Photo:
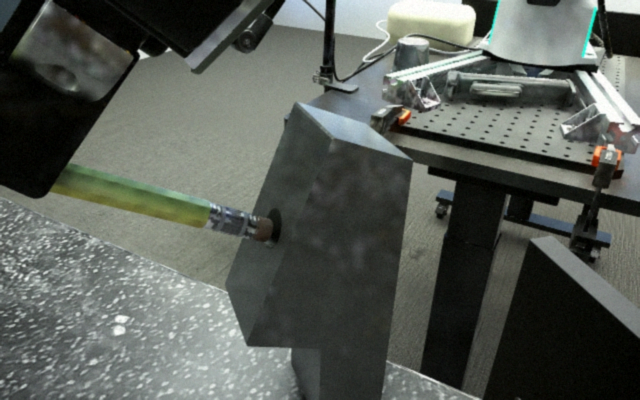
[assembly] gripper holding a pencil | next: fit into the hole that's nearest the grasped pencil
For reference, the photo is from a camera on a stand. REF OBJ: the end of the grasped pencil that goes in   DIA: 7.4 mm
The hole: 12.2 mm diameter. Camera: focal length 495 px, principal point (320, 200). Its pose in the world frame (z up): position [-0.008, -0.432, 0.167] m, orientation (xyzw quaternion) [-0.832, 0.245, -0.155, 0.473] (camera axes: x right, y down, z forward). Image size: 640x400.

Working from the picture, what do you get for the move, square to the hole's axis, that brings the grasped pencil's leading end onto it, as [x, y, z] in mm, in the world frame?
[0.4, 1.7, 0.0]
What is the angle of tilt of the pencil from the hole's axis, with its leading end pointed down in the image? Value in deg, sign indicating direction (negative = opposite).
+5
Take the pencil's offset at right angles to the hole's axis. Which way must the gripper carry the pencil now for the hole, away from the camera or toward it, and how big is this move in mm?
Away from the camera, 1.5 mm.
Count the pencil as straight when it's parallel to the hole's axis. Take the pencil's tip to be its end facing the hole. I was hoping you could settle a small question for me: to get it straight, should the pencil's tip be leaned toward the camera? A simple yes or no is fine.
Yes
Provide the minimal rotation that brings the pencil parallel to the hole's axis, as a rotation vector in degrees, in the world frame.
[-1, -5, 0]
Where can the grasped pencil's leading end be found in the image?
(267, 231)
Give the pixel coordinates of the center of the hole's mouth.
(272, 228)
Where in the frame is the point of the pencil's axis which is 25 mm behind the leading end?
(185, 209)
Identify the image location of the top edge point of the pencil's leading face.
(270, 219)
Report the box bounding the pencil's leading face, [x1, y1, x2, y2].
[261, 219, 273, 242]
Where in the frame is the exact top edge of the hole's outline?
(275, 208)
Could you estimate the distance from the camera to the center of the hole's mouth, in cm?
14.6 cm
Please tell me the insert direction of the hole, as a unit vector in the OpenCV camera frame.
[0.85, 0.18, 0.50]
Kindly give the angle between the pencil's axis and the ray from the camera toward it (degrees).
63
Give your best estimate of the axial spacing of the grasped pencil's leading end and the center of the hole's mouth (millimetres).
1.9
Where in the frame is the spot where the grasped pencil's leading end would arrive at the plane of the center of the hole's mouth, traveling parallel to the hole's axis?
(273, 231)
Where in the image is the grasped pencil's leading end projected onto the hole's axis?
(266, 227)
